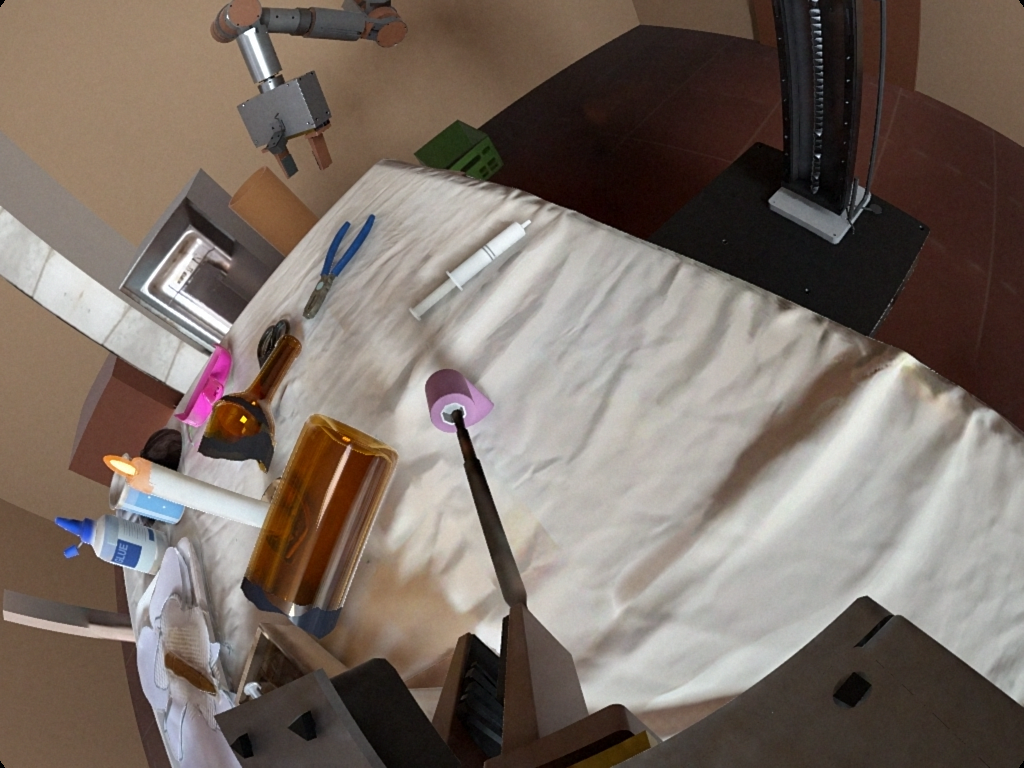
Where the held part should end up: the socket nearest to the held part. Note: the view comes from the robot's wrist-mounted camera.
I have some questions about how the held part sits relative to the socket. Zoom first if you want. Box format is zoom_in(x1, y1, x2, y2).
zoom_in(420, 370, 520, 470)
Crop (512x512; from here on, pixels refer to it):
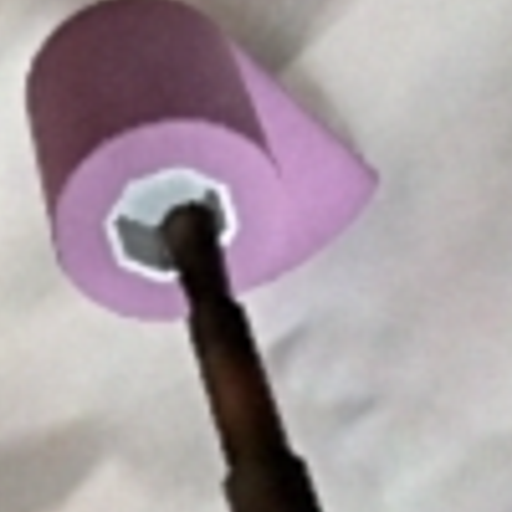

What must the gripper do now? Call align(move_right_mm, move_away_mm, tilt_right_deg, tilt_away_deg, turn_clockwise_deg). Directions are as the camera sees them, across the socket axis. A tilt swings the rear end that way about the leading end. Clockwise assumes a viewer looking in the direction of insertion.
align(-1.8, 2.3, 0, 0, 0)

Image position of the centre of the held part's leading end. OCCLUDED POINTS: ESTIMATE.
[187, 221]

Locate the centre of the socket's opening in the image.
[171, 225]

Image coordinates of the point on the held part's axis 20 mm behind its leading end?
[217, 323]

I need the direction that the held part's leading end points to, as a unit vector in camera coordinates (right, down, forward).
[-0.26, -0.47, 0.84]

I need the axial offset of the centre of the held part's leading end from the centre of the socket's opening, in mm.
3.7 mm

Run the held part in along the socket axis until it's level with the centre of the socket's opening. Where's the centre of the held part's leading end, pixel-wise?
[181, 204]

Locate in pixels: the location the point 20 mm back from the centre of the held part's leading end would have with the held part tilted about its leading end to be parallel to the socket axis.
[219, 324]
